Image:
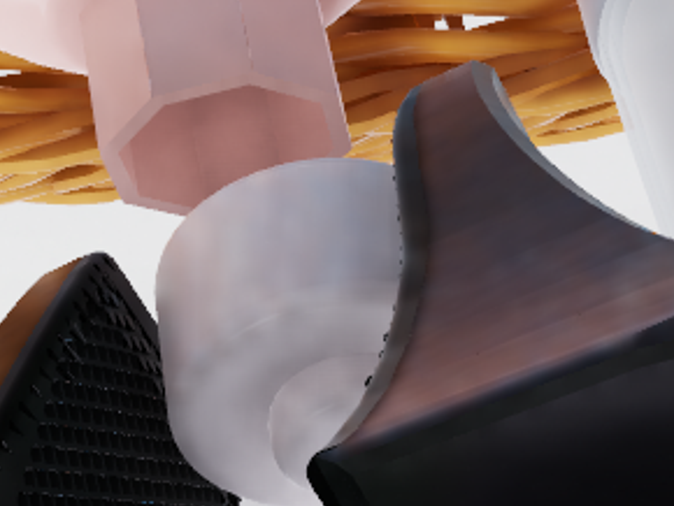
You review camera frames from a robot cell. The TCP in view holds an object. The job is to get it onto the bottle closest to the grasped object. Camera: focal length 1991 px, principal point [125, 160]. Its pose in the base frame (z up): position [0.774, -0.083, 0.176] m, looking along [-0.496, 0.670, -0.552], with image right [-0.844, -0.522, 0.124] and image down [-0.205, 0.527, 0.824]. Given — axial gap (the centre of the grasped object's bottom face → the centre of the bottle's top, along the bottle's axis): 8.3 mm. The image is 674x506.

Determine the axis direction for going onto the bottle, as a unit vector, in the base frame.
[0.00, 0.00, -1.00]
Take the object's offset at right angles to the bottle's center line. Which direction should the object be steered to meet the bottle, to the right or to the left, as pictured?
It should be steered to the left.
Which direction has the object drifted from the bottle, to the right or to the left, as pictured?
It has drifted to the right.
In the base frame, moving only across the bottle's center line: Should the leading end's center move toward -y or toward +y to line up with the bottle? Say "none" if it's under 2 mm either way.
none
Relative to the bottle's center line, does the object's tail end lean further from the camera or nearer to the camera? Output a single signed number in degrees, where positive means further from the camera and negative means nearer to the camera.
-13
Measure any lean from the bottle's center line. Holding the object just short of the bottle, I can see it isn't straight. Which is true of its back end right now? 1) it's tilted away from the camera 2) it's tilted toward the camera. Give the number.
2
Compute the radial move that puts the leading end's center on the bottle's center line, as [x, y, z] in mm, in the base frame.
[7.8, -1.3, 0.0]
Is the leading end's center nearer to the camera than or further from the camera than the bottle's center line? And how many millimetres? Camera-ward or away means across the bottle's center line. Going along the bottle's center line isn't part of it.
further, 6.1 mm
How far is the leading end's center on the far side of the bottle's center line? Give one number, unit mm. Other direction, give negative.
6.1
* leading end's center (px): [314, 267]
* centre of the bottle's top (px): [225, 150]
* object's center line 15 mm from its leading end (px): [343, 417]
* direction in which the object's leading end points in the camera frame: [-0.07, -0.69, 0.72]
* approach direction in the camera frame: [-0.12, -0.82, 0.55]
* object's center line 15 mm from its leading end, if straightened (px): [350, 440]
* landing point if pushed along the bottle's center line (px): [296, 179]
